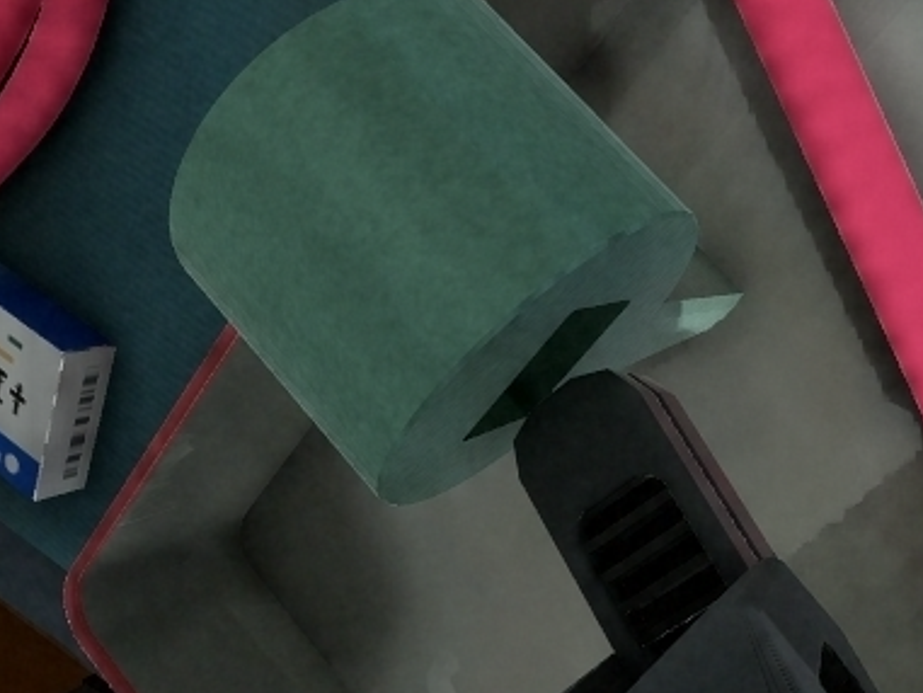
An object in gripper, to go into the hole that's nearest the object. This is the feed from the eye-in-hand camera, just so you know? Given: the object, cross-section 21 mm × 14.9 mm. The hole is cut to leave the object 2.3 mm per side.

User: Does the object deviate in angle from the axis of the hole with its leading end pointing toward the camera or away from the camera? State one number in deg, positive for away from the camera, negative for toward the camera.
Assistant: 7

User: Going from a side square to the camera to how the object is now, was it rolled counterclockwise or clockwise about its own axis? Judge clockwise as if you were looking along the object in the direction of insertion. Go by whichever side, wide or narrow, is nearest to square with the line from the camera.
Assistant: Counterclockwise

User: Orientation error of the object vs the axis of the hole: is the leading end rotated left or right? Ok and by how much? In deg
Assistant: 11° right

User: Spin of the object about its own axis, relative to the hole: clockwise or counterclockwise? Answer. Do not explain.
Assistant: Clockwise

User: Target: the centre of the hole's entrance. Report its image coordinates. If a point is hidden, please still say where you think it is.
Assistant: (549, 368)

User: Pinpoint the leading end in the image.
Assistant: (575, 395)

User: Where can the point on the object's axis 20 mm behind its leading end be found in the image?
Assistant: (647, 518)

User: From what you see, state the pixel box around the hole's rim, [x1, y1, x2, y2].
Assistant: [459, 298, 634, 443]

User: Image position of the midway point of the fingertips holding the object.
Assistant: (723, 642)

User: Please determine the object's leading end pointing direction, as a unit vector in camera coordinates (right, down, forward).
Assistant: [-0.50, -0.83, 0.27]

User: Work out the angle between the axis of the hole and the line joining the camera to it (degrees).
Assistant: 76

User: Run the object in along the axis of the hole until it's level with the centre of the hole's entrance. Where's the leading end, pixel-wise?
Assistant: (550, 368)
